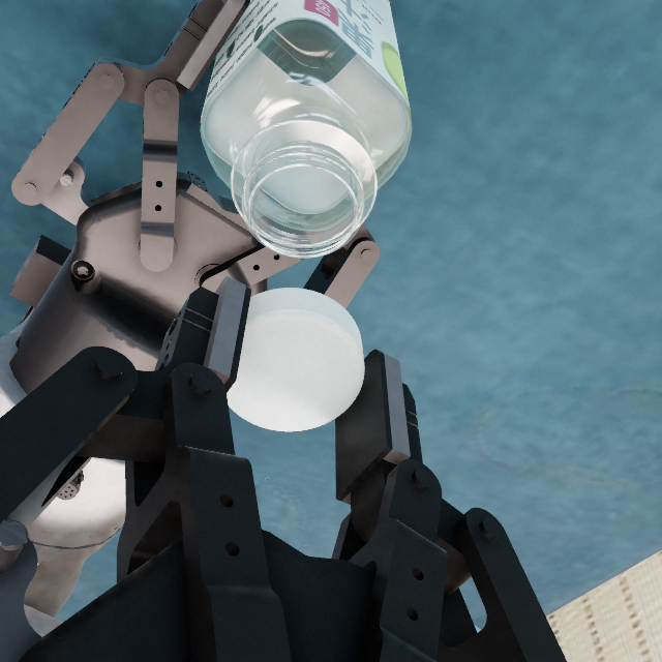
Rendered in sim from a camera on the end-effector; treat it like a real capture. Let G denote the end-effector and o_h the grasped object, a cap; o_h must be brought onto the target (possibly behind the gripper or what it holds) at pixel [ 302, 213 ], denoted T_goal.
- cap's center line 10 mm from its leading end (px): (290, 372)
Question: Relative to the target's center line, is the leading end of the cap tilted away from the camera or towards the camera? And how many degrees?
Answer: 10 degrees away
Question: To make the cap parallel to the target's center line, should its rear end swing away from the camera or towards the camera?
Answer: away
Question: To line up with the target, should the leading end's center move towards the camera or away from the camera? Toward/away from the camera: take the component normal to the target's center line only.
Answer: towards
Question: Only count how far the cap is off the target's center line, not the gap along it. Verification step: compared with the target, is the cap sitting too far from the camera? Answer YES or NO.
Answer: YES
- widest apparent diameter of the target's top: 112 px
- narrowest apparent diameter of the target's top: 94 px
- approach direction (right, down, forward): [-0.01, -0.67, 0.74]
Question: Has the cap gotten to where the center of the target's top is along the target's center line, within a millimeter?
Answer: no
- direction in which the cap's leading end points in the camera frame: [-0.06, -0.54, 0.84]
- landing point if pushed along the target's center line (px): (294, 269)
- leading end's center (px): (289, 350)
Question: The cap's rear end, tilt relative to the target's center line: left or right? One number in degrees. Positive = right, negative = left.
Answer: 2
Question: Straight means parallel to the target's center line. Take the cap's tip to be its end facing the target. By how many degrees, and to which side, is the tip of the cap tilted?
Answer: 2° to the left
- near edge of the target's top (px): (305, 163)
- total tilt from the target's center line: 10 degrees
